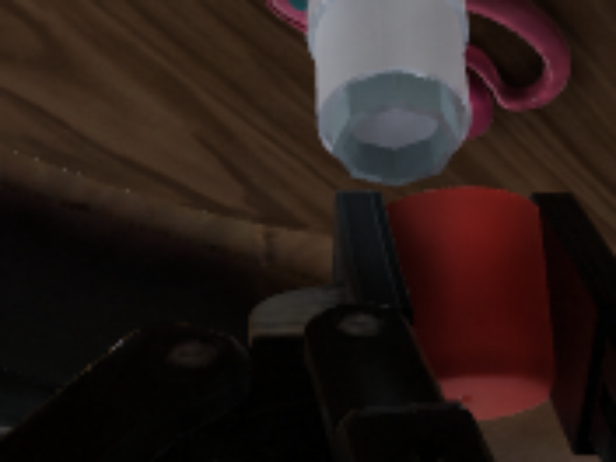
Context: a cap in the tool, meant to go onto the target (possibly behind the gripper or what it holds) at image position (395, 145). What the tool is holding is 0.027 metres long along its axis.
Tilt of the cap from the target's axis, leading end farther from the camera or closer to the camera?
Closer
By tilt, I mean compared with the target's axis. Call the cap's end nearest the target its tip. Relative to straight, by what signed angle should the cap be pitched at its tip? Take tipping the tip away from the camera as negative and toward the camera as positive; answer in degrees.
-13.4°
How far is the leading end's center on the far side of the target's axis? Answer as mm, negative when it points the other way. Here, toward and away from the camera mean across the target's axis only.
7
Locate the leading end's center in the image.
(453, 226)
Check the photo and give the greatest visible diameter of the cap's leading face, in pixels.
179 px
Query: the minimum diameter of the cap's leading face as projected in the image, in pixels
74 px
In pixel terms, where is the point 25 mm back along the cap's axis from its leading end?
(466, 389)
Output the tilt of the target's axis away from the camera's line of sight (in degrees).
48.1°
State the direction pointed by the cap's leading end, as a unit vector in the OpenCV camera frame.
[-0.02, -0.89, 0.45]
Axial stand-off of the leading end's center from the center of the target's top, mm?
11 mm
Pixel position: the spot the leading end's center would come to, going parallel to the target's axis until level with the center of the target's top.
(447, 170)
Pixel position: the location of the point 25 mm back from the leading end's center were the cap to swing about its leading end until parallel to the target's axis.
(467, 372)
